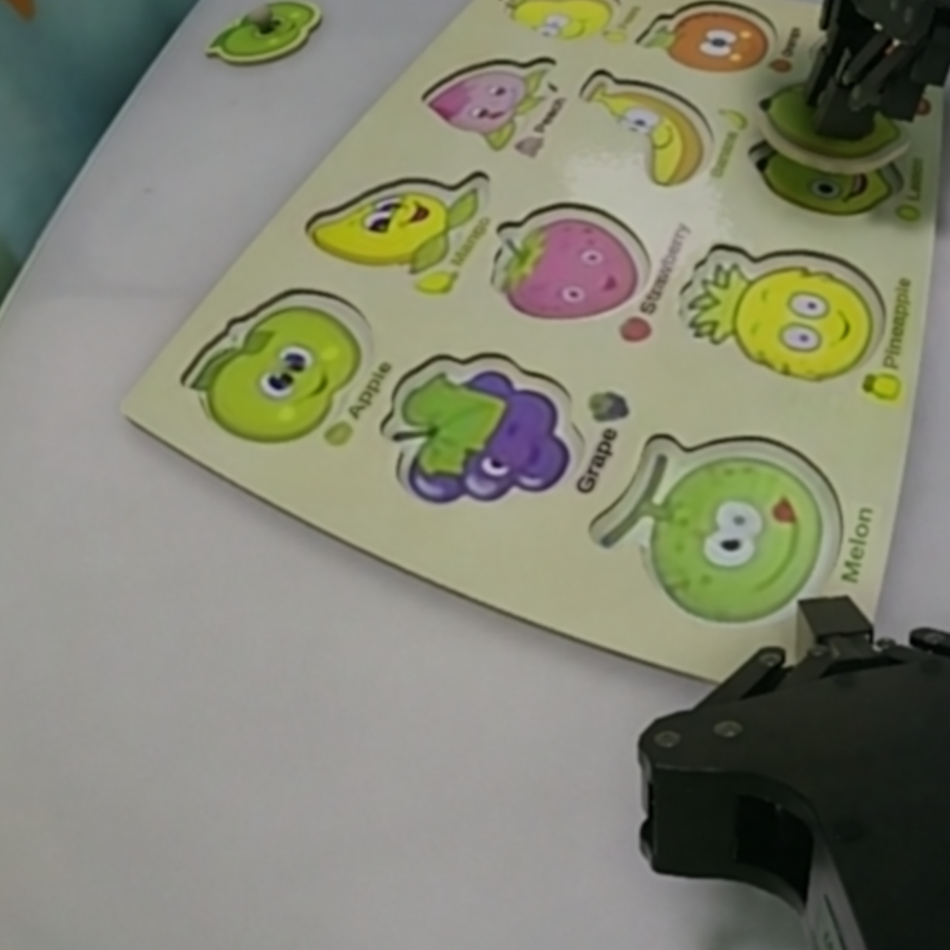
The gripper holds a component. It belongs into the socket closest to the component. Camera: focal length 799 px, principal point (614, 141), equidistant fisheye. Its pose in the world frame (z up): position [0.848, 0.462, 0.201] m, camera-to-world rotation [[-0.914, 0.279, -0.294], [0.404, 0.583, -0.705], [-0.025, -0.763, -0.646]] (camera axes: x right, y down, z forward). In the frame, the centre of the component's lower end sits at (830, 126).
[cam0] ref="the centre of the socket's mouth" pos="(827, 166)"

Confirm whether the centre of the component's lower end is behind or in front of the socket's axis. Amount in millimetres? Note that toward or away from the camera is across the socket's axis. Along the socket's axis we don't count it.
2.6 mm behind
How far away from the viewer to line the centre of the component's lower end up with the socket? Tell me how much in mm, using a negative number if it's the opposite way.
-2.6
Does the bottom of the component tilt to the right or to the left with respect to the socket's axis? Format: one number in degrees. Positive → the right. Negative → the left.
-1
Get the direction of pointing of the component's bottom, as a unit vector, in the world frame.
[0.02, -0.01, -1.00]
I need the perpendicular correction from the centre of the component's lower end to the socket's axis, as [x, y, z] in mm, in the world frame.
[0.6, 2.9, 0.0]
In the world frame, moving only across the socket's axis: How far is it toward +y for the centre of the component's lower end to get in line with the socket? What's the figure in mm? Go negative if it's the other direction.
2.9
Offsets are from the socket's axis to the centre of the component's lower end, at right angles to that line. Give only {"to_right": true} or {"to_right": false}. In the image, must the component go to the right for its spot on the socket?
{"to_right": true}
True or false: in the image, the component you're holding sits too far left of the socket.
True
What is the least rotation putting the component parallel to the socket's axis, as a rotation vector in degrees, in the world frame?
[1, 1, 0]
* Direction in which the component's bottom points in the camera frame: [0.00, 0.76, 0.65]
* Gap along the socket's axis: 16.3 mm
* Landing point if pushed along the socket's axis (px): (824, 161)
